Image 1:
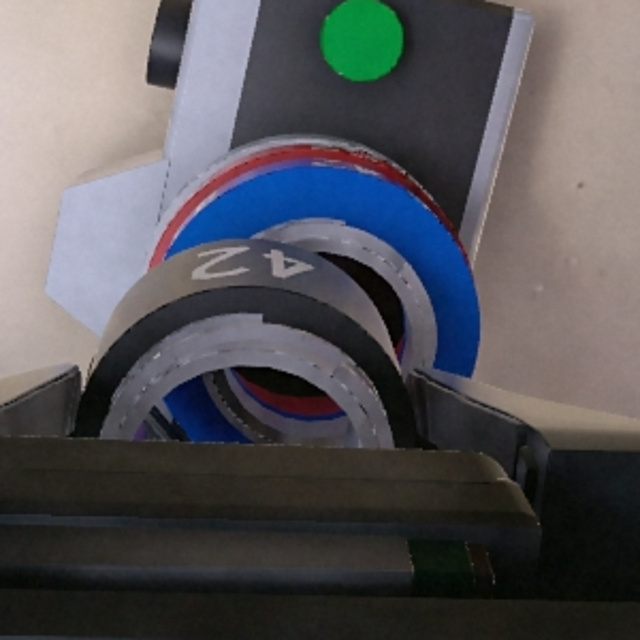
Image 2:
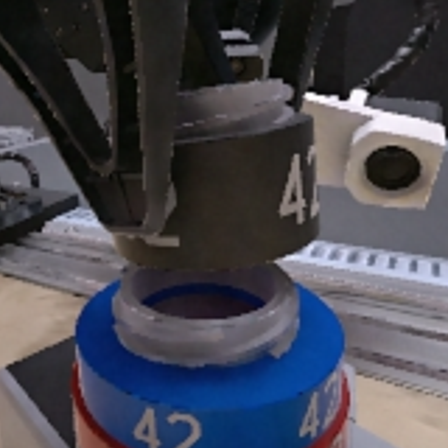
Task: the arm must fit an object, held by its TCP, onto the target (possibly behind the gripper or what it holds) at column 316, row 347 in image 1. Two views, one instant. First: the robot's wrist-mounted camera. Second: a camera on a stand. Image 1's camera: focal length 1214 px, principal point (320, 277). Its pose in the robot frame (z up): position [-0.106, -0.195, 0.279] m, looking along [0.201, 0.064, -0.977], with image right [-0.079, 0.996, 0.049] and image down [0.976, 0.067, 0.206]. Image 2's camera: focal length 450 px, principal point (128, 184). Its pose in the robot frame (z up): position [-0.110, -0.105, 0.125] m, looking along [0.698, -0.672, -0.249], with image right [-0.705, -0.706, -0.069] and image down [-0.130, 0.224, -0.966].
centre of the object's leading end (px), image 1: (246, 382)
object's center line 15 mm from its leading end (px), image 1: (246, 418)
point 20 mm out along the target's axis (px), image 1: (322, 380)
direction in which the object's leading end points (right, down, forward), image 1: [-0.06, -0.29, 0.95]
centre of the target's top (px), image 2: (201, 280)
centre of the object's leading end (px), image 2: (212, 231)
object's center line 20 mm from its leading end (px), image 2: (203, 153)
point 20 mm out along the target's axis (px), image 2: (198, 197)
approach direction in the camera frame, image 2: [0.07, 0.97, 0.25]
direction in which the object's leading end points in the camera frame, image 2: [0.14, 0.97, 0.20]
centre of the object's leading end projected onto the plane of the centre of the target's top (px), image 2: (213, 258)
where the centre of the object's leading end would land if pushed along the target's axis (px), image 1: (246, 370)

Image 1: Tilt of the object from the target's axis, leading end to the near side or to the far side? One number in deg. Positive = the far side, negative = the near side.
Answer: -5

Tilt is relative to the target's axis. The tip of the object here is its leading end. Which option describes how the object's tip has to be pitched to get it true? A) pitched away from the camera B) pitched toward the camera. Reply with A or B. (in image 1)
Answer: A

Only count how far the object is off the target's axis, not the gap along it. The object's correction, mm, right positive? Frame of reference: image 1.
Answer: 12.3 mm

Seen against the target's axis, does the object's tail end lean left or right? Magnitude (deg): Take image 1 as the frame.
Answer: 0 degrees

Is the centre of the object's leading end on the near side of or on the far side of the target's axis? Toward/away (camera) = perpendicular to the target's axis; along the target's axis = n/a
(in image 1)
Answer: far side

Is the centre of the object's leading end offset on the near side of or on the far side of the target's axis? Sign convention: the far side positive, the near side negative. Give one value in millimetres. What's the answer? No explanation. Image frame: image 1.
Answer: 3.2

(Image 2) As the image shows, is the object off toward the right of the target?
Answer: Yes

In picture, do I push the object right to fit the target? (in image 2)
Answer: No
